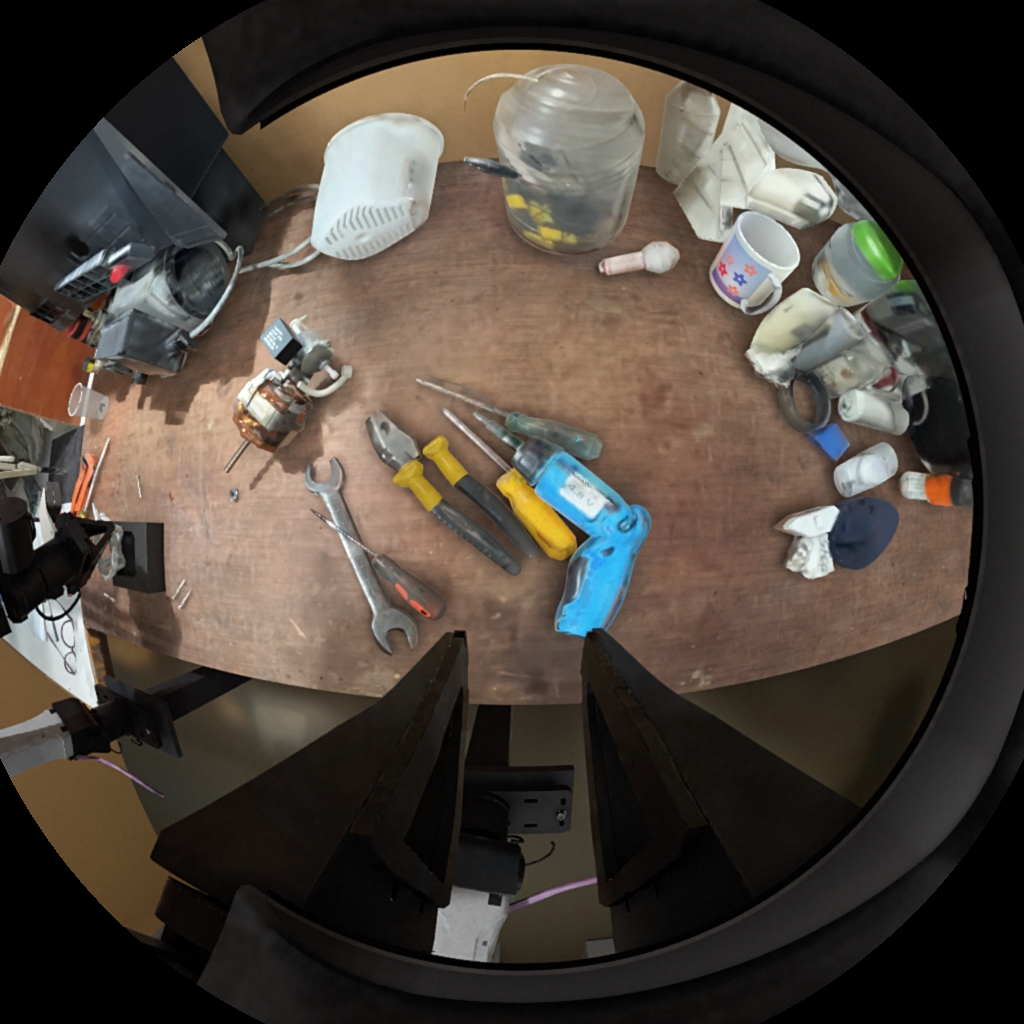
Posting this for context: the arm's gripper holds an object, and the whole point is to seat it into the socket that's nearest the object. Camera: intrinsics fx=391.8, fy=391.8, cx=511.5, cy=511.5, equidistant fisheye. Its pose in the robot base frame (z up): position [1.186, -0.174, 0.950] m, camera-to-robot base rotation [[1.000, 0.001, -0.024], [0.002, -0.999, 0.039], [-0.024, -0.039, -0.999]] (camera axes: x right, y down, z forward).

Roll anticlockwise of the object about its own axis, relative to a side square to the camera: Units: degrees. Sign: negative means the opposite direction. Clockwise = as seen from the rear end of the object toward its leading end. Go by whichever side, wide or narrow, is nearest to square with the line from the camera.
-5
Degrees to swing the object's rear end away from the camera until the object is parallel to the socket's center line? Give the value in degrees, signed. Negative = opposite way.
-8
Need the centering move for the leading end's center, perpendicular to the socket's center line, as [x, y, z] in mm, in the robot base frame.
[9.0, -11.8, 0.0]
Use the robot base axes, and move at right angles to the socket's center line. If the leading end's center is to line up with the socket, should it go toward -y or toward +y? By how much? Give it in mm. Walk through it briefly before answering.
Move toward the bottom of the picture ≈ 12.4 mm, along [0.07, -1.00, 0.00]
Move further from the camera ≈ -8.1 mm, along [-1.00, -0.07, 0.00]
y: 12.4 × -1.0 + -8.1 × -0.07 = -11.8 mm
=> 11.8 mm -y
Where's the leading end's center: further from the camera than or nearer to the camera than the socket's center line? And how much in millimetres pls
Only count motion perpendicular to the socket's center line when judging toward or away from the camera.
Hard to tell from this view: probably between 0.0 mm and 14.0 mm further. I'd look again from closer, or from another side.
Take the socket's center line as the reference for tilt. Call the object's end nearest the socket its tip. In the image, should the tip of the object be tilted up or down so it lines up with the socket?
down
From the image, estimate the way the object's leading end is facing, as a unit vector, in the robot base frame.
[0.13, 0.07, -0.99]
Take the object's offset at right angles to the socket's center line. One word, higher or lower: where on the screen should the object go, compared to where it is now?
lower
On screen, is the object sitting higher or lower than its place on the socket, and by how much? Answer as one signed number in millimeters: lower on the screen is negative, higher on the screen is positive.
+12.4 mm
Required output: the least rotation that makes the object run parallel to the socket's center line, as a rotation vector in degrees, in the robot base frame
[-4, 7, 0]
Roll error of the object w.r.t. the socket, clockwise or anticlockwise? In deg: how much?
0°
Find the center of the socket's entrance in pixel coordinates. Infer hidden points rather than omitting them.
(124, 554)
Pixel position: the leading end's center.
(117, 545)
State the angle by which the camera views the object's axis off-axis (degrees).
67
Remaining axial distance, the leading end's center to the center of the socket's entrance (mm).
7.6 mm
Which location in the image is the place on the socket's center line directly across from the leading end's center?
(120, 554)
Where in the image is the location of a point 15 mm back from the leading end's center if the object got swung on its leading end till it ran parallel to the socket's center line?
(110, 546)
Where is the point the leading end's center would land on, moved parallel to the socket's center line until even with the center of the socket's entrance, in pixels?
(121, 545)
